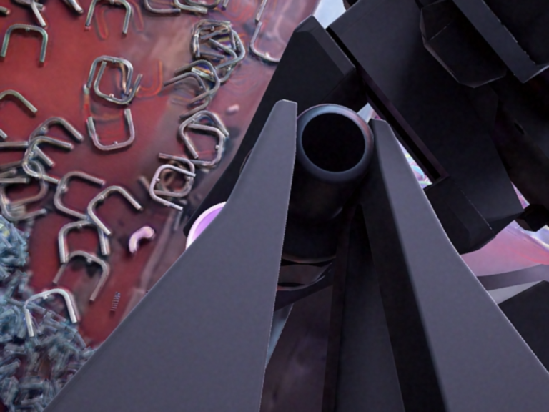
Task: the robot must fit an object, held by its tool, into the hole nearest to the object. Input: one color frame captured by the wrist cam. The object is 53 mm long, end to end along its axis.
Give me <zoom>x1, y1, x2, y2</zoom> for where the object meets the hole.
<zoom>140, 140, 390, 390</zoom>
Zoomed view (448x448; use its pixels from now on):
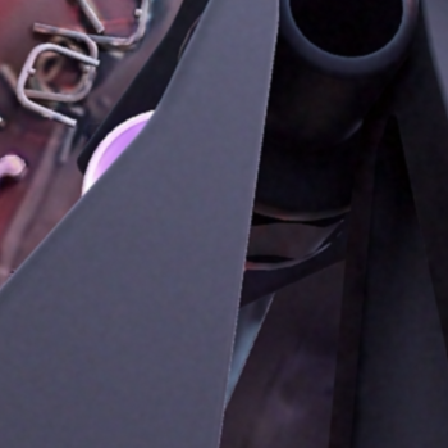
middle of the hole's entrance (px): [177, 200]
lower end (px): [258, 169]
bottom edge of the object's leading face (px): [260, 271]
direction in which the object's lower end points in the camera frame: [-0.14, 0.33, 0.94]
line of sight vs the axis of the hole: 9 deg
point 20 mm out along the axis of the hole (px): [187, 179]
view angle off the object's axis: 19 deg
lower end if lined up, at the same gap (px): [195, 163]
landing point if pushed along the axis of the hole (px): [229, 205]
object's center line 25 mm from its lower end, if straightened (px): [289, 130]
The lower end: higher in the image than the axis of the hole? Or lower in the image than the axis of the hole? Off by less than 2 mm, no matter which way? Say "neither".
neither
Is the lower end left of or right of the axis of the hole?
right
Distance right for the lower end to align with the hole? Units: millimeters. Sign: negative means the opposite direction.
-8.4
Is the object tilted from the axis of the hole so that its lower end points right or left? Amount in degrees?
1 deg left
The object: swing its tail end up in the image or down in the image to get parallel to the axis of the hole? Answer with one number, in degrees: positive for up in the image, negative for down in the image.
-6
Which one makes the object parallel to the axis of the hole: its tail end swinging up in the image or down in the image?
down
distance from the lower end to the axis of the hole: 8.5 mm
